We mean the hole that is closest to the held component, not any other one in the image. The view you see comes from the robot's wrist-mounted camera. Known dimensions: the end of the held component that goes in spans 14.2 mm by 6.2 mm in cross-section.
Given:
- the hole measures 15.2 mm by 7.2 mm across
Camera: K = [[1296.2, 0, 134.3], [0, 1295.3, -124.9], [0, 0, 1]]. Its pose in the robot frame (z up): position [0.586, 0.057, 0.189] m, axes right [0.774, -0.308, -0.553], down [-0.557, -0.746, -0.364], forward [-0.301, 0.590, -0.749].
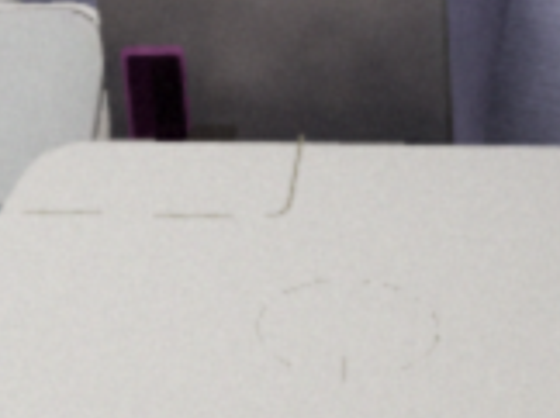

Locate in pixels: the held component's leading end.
(217, 176)
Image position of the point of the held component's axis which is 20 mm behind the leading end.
(192, 254)
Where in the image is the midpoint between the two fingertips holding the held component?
(331, 404)
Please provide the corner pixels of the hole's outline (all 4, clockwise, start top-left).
(125, 55), (180, 54), (190, 164), (136, 164)
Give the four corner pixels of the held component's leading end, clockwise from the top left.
(189, 123), (238, 123), (245, 229), (196, 227)
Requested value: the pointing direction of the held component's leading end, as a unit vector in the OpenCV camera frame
[0.20, -0.21, 0.96]
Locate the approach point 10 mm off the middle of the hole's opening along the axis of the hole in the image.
(142, 143)
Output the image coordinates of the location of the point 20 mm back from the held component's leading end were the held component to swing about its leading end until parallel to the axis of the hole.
(190, 257)
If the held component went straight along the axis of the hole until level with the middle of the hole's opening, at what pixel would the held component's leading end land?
(222, 159)
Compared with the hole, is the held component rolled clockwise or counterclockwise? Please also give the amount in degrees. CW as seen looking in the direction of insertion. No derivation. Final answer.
1.2° clockwise
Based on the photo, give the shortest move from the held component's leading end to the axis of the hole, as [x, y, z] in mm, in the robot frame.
[-3.1, 7.5, 6.7]
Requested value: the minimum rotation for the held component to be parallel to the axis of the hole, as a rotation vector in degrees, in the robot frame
[0, -1, -1]
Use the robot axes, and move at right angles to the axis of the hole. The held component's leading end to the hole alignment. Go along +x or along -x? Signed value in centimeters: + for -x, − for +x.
0.31
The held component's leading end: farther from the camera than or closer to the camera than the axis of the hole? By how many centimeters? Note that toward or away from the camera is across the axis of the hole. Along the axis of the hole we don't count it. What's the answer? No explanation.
0.28 cm farther
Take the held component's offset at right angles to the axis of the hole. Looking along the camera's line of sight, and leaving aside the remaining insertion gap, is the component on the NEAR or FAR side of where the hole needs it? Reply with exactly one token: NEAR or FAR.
FAR
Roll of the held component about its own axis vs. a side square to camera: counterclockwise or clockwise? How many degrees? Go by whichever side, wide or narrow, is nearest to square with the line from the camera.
19.4° counterclockwise
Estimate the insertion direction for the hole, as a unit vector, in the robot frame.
[0.00, 0.67, -0.75]
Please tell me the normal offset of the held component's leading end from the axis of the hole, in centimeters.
1.05
